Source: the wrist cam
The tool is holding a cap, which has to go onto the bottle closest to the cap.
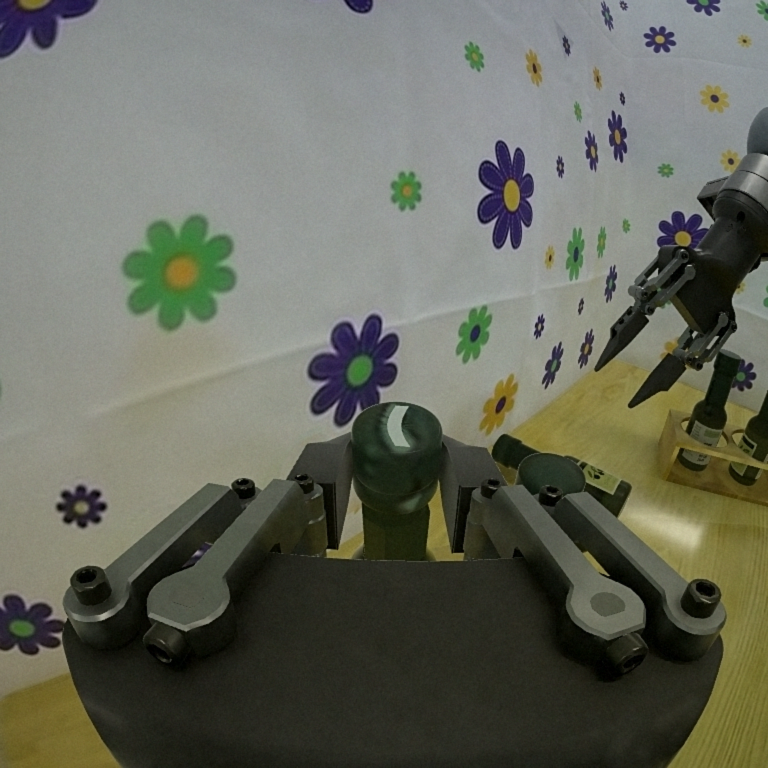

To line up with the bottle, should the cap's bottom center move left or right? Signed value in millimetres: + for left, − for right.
-0.1
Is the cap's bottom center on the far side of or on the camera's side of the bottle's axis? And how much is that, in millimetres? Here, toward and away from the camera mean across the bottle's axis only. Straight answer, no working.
Far side, 6.3 mm
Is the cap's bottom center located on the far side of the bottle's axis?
Yes
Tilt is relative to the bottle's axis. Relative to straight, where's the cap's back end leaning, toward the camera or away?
It's leaning toward the camera.
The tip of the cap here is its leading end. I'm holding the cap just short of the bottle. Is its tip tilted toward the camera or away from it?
Away from the camera.
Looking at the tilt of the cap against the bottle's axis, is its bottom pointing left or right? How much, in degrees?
Left, 1°
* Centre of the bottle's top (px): (395, 504)
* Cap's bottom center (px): (395, 485)
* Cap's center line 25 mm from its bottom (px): (396, 433)
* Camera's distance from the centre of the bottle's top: 14.5 cm
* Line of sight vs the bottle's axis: 46°
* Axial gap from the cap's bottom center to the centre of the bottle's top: 4.4 mm
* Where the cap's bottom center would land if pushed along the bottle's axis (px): (395, 493)
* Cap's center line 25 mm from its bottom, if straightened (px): (396, 429)
